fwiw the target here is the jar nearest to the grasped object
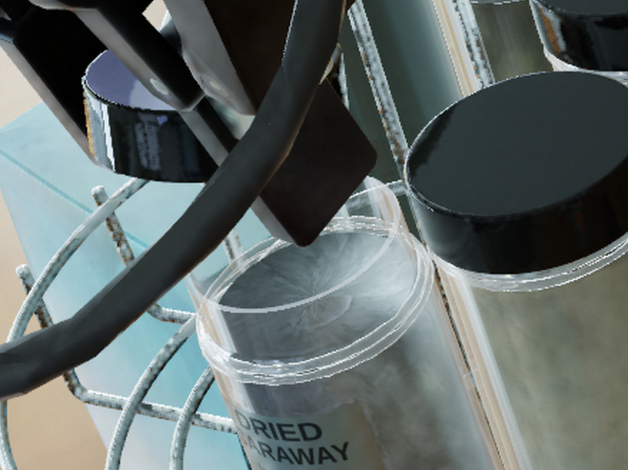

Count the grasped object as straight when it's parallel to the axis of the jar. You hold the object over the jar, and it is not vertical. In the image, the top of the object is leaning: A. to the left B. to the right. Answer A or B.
B

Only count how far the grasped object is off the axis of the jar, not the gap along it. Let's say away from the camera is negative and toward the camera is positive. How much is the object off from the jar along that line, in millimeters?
+5.4 mm

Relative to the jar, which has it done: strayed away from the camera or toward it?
toward

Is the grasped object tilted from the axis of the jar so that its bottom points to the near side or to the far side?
Near side
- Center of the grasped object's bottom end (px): (219, 131)
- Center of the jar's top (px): (290, 239)
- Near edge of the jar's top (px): (314, 300)
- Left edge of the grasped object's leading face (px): (90, 151)
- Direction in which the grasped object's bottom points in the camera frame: [0.10, 0.91, 0.39]

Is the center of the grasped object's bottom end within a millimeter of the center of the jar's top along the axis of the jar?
No
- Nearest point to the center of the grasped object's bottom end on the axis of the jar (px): (240, 106)
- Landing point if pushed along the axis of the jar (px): (271, 265)
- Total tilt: 16°
